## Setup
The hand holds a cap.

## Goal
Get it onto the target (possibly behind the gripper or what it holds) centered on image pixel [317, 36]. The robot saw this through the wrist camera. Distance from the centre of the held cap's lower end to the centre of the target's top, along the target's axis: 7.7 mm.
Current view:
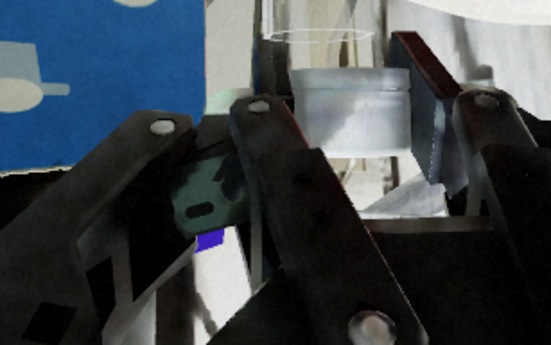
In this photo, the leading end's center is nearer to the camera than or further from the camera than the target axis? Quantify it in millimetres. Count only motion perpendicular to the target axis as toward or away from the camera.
Can't tell exactly from this view: probably between 2.0 mm further and 16.0 mm further. A closer look or another angle would help.

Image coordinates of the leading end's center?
(344,70)

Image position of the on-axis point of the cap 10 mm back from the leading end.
(345,112)

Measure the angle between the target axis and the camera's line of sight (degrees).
83

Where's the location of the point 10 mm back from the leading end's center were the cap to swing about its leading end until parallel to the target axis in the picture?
(346,112)

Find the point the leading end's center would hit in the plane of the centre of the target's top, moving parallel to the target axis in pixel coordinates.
(342,39)

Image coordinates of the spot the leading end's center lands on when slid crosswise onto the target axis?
(318,69)
